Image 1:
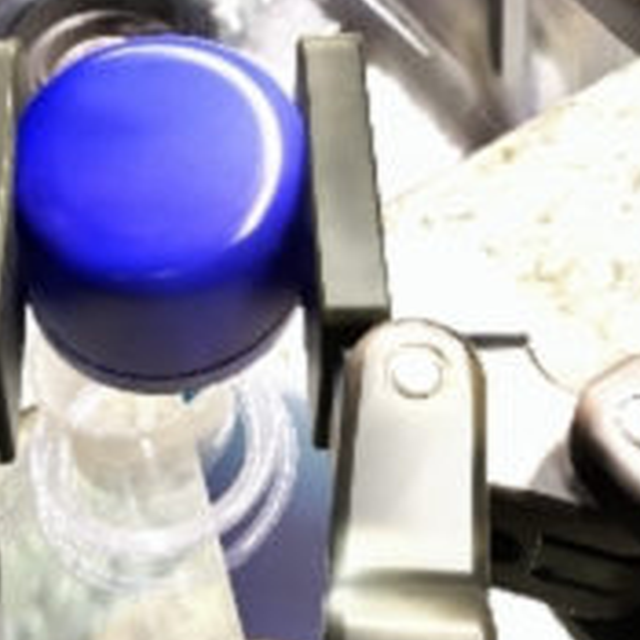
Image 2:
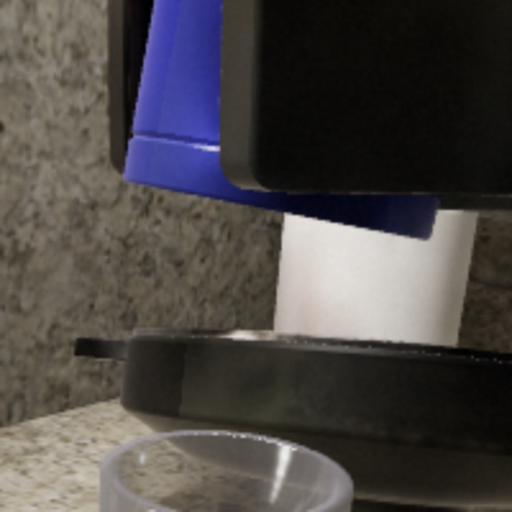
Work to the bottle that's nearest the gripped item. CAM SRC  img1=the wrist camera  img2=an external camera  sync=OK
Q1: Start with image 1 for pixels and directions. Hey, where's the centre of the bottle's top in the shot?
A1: (132, 349)
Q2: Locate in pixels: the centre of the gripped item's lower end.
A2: (169, 261)
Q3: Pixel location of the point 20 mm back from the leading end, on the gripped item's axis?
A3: (159, 163)
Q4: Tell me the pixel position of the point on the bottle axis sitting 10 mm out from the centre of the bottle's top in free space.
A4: (118, 300)
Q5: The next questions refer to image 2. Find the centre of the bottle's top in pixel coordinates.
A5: (226, 474)
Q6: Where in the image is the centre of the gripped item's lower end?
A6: (276, 211)
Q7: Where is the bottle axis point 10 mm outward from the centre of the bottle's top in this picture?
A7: (234, 377)
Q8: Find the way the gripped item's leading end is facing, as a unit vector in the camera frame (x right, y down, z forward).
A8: [-0.18, 0.95, 0.26]
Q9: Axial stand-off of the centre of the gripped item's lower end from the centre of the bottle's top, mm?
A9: 24.3 mm
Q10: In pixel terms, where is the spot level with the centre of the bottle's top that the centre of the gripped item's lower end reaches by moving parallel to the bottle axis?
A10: (255, 441)
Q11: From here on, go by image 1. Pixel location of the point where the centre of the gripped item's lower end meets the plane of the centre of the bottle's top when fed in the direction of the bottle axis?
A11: (199, 386)
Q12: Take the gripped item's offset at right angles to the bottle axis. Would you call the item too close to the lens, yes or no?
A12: Yes
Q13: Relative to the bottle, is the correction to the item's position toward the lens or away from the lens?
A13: Away from the lens
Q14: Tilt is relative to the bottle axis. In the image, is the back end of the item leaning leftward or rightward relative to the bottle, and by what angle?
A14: Rightward, 3°
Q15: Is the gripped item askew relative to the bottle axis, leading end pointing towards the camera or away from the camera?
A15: away
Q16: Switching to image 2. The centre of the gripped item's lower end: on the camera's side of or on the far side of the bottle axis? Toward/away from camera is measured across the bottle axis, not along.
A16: far side
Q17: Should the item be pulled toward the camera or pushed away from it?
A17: pulled
